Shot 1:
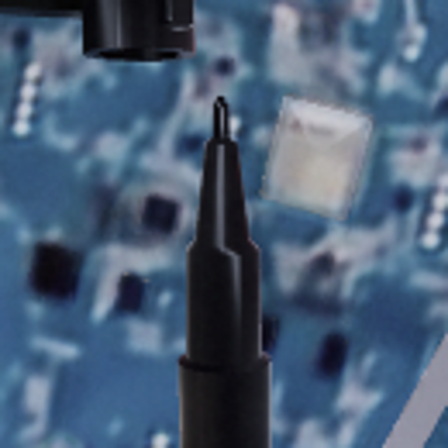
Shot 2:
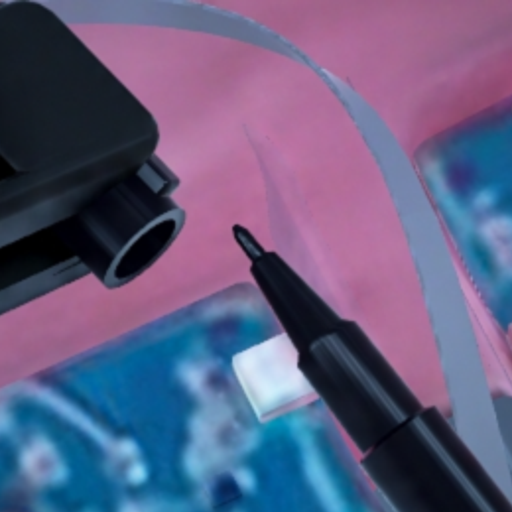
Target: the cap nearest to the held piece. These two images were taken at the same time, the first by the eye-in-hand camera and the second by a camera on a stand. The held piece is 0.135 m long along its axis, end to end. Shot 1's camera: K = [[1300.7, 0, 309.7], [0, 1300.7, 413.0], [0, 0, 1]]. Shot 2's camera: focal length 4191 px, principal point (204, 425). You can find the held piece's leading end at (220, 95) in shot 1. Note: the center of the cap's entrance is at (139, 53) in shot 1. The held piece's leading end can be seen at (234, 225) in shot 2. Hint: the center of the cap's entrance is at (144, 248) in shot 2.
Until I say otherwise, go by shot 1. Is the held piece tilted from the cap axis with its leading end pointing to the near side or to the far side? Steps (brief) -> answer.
If it were straight, the held piece would be seen about 84° from end-on
It's seen about 96° from end-on
Its back end leans 96 - 84 = 12° to the far side, so its leading end points to the near side
Answer: Near side
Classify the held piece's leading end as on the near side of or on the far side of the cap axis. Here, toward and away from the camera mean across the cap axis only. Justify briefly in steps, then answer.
Shot 1: leading end at (220, 95), cap at (139, 53)
Shot 2: leading end at (234, 225), cap at (144, 248)
Let g be the gap along the axis, d the offset away from shot 1's camera, and s the offset to the right in shot 1
s ≈ 7.8 mm
In shot 1 it looks 3.7 mm out along the axis: 0.99 g + 0.13 d = 3.7
In shot 2 it looks 8.1 mm across the axis (right is positive): -0.57 d + 0.82 s = 8.1
Solving: g = 4.1 mm, d = -3.0 mm
Answer: Near side
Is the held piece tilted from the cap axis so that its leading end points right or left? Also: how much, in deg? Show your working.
Leading end at (220, 95)
30 mm back along its center line: (224, 391)
If it were straight, that would be at (220, 405)
The difference has a component of 5.9 px right
At about 9.87 px/mm, that's 5.9 / 9.87 = 0.6 mm
Its back end leans asin(0.6 / 30) = 1° that way, so its leading end points left
Answer: 1 degree left
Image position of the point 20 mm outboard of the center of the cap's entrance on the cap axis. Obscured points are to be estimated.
(141, 260)
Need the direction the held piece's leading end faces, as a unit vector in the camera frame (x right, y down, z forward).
[0.01, -0.94, -0.33]
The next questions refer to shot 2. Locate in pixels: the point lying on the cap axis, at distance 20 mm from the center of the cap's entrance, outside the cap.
(277, 389)
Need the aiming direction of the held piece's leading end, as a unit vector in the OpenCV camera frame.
[-0.61, -0.79, 0.10]
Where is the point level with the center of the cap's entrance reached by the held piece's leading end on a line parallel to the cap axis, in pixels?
(207, 197)
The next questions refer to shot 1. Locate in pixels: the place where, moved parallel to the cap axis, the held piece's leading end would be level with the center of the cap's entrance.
(220, 51)
